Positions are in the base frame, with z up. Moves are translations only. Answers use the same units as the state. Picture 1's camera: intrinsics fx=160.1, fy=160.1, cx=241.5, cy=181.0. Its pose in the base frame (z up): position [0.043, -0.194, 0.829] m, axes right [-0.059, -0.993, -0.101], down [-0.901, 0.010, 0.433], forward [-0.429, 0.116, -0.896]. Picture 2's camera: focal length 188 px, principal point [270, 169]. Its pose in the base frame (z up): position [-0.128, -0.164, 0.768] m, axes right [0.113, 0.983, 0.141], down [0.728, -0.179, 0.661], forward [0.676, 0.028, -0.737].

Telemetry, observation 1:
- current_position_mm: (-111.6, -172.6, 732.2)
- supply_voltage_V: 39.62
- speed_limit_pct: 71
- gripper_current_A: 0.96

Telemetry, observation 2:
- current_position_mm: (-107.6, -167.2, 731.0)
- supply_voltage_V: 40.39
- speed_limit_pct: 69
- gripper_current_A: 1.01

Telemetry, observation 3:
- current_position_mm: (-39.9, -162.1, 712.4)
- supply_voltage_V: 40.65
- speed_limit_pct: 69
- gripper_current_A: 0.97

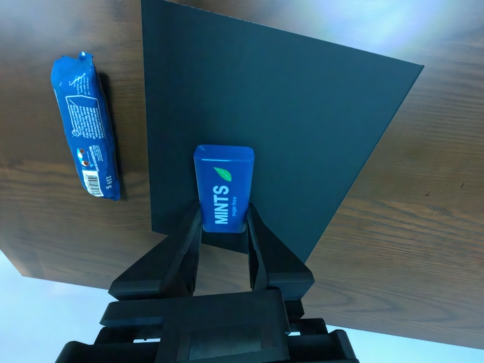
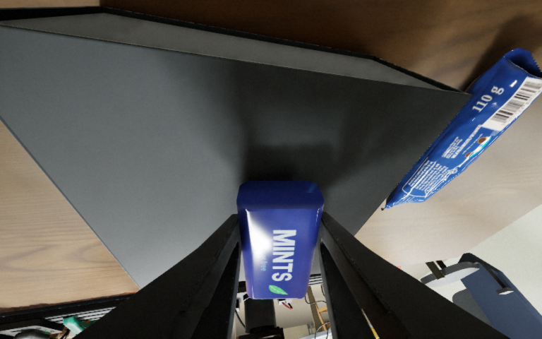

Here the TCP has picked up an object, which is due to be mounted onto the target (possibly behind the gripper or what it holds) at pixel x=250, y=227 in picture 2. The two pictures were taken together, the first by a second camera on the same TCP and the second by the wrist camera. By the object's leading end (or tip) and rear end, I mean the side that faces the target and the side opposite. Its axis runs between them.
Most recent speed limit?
69%
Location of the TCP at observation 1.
(-111.6, -172.6, 732.2)
